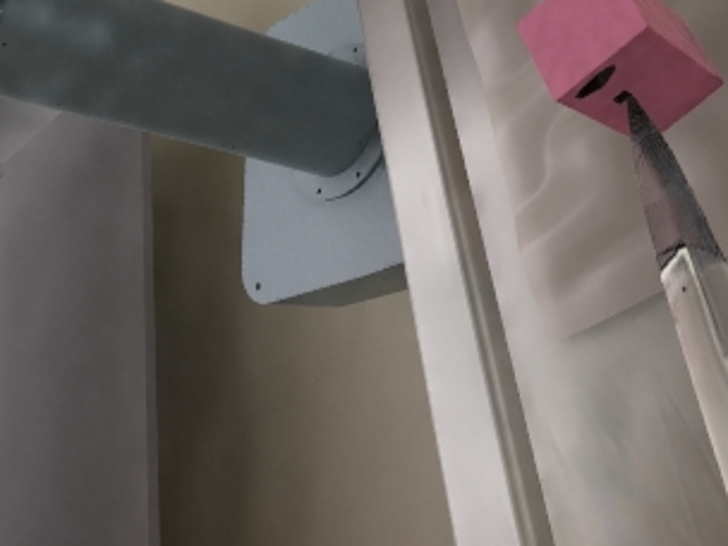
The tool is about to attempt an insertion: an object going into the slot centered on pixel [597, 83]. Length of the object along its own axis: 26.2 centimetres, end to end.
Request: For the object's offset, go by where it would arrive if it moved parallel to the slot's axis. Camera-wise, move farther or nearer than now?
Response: Nearer
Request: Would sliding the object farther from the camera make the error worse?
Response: Yes
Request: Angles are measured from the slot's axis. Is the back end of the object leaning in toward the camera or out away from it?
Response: toward
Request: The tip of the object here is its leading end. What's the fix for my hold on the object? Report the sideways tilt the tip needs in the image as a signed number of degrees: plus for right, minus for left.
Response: -6.2°
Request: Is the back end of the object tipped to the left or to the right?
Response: left
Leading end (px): (630, 97)
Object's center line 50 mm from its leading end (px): (676, 218)
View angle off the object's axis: 40.8°
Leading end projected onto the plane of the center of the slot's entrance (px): (619, 80)
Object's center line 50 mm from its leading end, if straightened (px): (710, 237)
